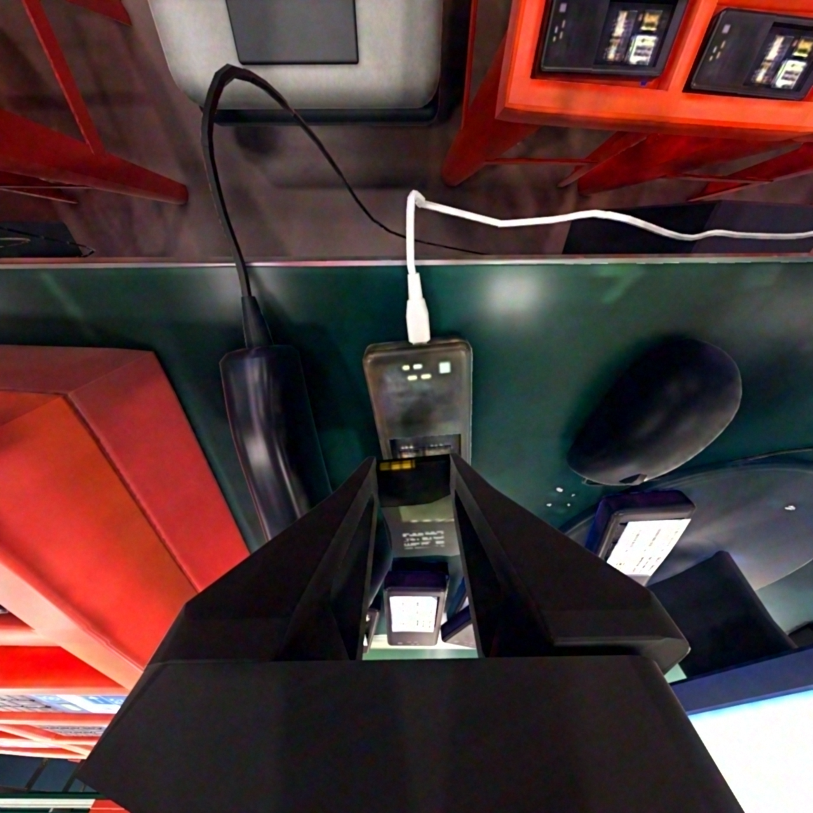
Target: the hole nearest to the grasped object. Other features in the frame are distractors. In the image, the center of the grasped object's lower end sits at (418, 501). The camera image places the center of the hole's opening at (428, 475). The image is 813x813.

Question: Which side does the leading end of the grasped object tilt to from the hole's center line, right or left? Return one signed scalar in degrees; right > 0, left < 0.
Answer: 0
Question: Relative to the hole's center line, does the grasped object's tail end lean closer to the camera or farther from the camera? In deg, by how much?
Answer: closer, 5 degrees
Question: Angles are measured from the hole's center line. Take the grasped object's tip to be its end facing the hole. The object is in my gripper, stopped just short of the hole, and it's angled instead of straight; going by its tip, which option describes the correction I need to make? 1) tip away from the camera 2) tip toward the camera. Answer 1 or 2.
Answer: 2
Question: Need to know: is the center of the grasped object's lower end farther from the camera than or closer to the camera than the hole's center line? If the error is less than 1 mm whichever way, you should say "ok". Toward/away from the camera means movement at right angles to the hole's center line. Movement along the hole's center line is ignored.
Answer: closer
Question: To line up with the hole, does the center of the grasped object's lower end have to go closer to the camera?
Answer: no
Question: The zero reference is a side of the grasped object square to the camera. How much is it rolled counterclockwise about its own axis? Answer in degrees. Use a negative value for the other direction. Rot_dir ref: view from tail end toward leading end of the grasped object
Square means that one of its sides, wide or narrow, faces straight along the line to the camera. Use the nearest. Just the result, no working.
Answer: 5
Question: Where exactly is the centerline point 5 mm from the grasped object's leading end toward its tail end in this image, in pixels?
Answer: (418, 509)
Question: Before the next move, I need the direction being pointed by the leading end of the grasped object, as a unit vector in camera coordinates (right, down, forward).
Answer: [0.01, -0.46, 0.89]
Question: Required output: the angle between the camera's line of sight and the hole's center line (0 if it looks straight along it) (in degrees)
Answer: 47 degrees
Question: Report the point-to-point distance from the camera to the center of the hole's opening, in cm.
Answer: 16.0 cm
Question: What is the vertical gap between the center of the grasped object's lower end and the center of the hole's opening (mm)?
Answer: 23.9 mm
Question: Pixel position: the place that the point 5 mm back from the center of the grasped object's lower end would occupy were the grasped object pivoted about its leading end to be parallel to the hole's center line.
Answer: (418, 510)
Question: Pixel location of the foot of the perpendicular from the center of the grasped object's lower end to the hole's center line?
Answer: (431, 512)
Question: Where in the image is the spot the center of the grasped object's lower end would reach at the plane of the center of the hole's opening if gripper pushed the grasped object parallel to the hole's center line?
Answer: (416, 464)
